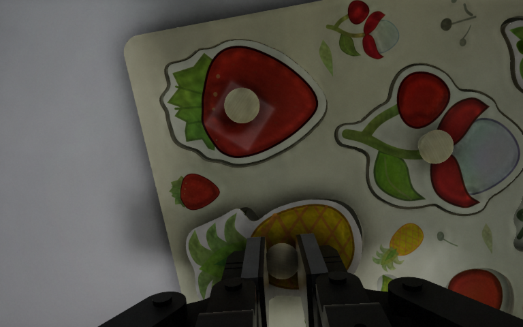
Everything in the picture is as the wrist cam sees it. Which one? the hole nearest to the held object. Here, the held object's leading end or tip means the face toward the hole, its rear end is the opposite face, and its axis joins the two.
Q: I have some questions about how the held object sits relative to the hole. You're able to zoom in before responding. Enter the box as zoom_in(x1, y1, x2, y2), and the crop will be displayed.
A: zoom_in(160, 37, 450, 327)
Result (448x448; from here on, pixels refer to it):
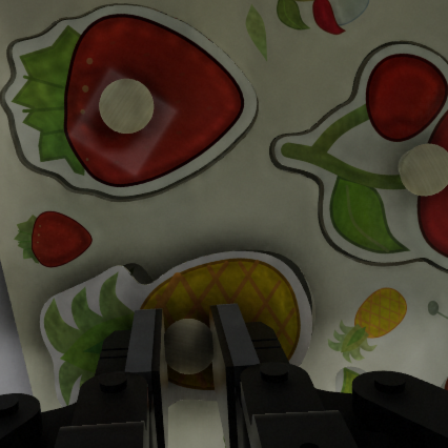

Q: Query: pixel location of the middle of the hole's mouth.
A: (187, 328)

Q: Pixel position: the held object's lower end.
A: (177, 329)

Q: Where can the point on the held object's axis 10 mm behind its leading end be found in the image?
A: (177, 334)

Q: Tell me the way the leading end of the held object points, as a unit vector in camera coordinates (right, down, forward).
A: [0.03, 0.09, 1.00]

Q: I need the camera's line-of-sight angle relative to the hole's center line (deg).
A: 23

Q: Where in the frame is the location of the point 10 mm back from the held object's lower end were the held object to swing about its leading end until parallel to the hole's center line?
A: (179, 346)

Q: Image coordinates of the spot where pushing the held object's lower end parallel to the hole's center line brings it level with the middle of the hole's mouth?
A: (175, 317)

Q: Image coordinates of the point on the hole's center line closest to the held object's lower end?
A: (190, 341)

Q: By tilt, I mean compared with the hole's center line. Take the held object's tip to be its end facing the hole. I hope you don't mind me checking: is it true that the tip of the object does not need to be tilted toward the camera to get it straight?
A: No

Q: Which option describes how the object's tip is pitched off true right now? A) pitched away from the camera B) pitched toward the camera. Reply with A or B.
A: A

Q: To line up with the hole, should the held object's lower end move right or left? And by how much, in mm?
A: 2.8 mm right

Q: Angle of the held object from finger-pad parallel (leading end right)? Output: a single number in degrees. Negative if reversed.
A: 0

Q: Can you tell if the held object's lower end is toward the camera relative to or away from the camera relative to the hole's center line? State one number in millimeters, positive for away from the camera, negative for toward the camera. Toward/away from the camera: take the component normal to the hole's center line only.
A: -3.7

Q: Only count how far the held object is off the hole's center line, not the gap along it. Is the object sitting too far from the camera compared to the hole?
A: No

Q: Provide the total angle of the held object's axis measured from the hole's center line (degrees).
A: 16
